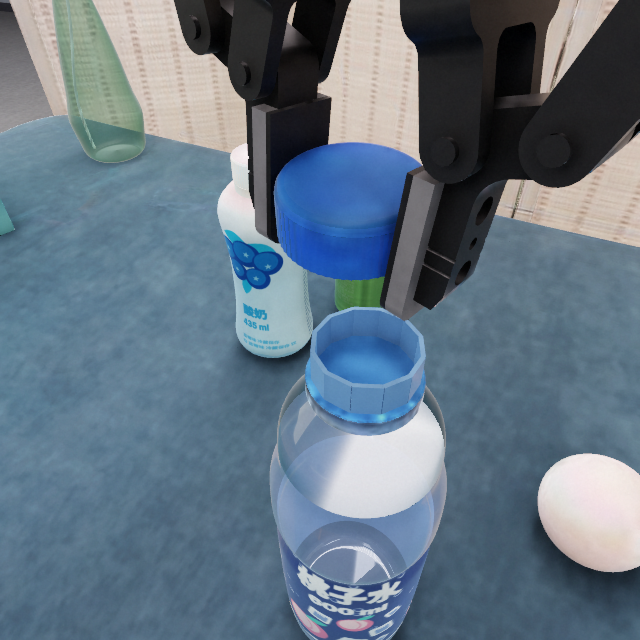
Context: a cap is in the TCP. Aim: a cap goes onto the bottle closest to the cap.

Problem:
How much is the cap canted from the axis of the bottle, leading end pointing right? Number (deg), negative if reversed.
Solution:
0

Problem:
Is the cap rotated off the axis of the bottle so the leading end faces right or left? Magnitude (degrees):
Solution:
0°

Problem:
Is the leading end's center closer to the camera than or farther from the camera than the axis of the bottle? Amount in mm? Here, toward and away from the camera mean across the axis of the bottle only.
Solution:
Farther, 10.3 mm

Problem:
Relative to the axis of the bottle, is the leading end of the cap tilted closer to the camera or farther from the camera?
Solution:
Farther

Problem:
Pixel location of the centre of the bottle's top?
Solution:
[367, 343]

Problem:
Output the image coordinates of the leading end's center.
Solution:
[352, 229]

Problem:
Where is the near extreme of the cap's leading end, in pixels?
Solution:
[347, 281]

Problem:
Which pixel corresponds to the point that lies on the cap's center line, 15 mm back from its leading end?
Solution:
[354, 180]

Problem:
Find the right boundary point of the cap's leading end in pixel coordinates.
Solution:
[428, 233]

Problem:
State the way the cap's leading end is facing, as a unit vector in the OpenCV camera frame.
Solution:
[0.02, 0.67, 0.74]

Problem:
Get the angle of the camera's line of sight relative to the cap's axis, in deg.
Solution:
52°

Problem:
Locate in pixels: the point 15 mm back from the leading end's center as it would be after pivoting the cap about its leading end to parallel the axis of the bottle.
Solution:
[354, 177]

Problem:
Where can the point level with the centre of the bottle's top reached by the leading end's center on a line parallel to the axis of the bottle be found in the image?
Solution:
[347, 319]
